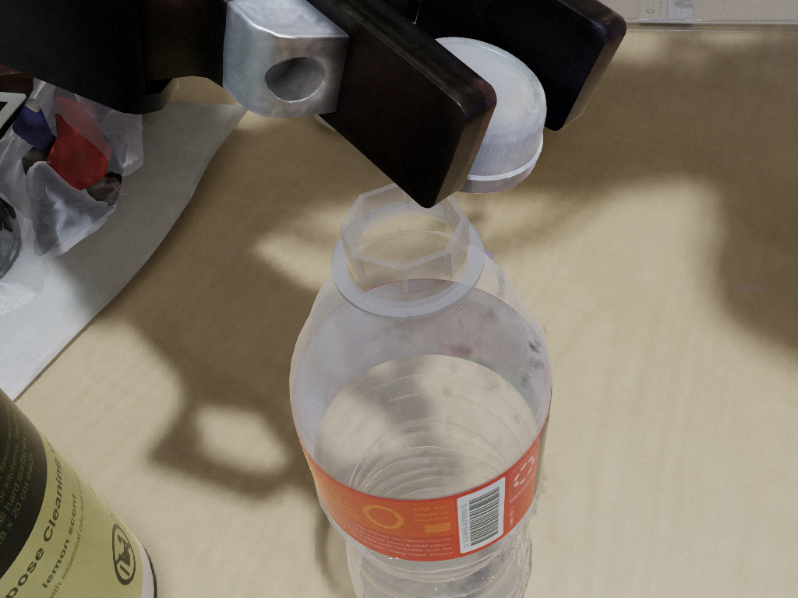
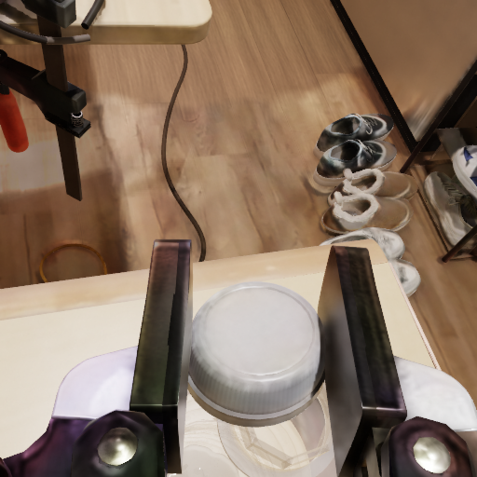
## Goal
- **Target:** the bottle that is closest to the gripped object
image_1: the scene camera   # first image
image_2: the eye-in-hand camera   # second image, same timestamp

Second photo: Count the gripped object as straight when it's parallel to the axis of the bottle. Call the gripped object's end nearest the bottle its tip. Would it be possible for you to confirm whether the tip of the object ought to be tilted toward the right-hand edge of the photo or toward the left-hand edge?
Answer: It ought to be tilted toward the left-hand edge.
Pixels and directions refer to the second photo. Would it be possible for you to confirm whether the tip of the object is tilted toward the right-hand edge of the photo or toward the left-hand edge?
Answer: It is tilted toward the right-hand edge.
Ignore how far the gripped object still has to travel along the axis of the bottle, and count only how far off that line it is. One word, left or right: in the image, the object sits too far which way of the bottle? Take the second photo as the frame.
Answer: left
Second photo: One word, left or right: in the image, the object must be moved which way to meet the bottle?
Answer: right
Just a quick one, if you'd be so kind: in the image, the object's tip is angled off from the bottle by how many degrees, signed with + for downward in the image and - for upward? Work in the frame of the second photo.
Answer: +13.6°
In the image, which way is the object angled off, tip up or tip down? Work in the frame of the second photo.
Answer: Tip down
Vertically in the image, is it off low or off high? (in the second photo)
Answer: High
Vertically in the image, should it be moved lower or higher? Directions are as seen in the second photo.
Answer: Lower
